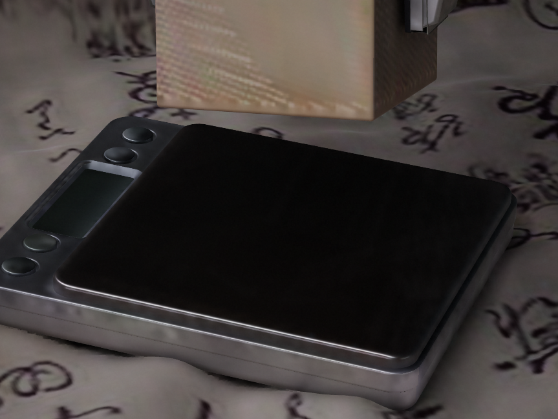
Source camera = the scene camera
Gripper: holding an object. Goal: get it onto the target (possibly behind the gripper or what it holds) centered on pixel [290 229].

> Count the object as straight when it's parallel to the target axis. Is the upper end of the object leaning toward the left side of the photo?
Yes
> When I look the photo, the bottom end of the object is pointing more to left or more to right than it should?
right
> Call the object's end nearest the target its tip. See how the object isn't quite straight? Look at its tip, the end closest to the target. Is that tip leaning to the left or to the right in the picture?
Right
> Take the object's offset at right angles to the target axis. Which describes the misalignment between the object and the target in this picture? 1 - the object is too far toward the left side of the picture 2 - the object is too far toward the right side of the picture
2
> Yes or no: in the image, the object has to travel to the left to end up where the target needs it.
Yes
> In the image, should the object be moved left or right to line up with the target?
Left
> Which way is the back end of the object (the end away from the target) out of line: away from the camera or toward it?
Away from the camera
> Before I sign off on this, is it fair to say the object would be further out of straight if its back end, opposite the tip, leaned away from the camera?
Yes
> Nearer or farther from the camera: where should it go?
nearer
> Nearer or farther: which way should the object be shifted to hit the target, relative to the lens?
Nearer
